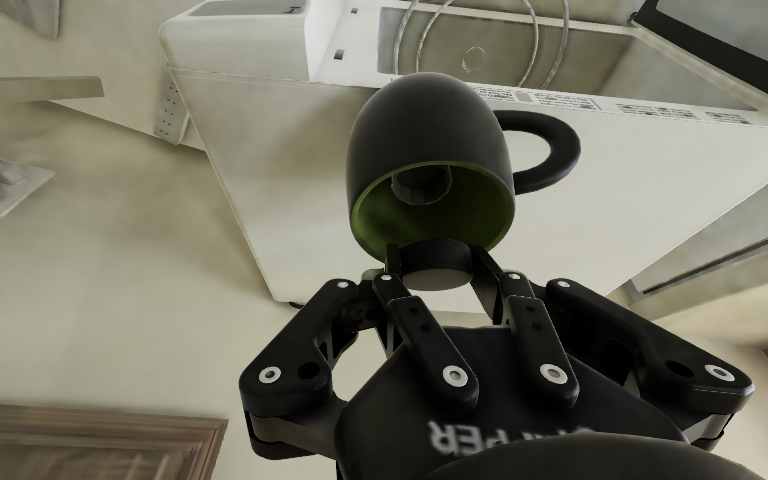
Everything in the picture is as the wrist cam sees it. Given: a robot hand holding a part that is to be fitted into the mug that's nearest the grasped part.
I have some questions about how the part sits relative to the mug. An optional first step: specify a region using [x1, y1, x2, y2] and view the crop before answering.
[260, 70, 570, 380]
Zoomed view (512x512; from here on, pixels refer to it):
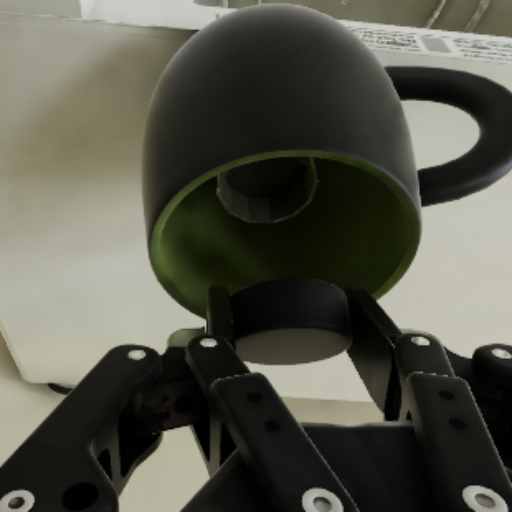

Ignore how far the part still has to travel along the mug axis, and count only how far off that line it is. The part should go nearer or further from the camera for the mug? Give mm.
Nearer, 17 mm.

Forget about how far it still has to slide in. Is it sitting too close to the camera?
No

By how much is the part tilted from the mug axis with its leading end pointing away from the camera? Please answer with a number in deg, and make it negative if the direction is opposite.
-12.8

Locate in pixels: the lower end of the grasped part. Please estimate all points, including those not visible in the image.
(284, 303)

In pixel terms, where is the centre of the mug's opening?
(280, 259)

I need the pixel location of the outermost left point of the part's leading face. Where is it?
(224, 307)

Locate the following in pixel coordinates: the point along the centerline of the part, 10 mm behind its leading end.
(286, 329)

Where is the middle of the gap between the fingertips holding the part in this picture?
(282, 313)

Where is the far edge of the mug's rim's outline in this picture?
(287, 327)

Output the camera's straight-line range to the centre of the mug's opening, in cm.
16.1 cm

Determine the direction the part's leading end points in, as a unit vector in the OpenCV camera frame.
[0.00, -0.90, 0.44]

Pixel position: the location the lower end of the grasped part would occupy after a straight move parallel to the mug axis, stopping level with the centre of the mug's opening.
(283, 290)
